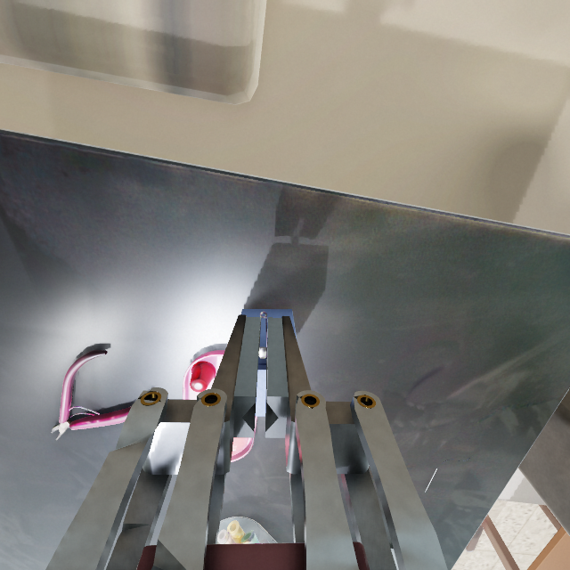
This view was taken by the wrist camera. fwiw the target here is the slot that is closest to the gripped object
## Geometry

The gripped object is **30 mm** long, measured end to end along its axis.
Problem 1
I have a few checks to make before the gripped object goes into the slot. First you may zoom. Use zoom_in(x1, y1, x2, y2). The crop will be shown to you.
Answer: zoom_in(220, 290, 320, 390)
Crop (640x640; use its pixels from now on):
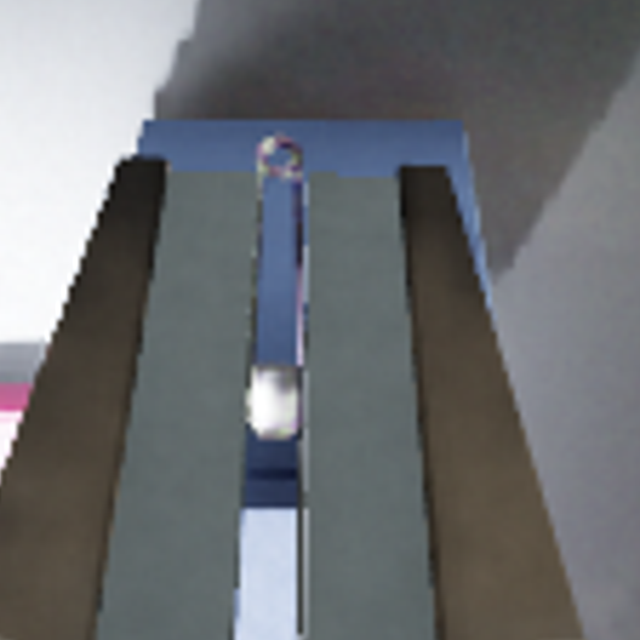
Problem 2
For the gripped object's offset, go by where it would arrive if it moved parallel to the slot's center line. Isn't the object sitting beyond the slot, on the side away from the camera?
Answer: Yes
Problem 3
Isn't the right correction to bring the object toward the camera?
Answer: Yes
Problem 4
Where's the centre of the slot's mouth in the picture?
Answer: (277, 473)
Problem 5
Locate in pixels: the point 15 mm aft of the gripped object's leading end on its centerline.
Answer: (277, 289)
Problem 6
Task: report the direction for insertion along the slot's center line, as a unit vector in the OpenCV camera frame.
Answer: [-0.03, 0.93, 0.38]
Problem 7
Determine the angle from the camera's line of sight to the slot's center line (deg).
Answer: 53
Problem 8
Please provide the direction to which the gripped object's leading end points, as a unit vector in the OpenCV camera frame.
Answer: [-0.04, 0.94, 0.35]
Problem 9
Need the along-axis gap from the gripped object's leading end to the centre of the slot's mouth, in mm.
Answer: 3
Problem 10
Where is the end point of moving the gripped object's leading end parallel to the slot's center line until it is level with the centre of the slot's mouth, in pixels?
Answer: (274, 462)
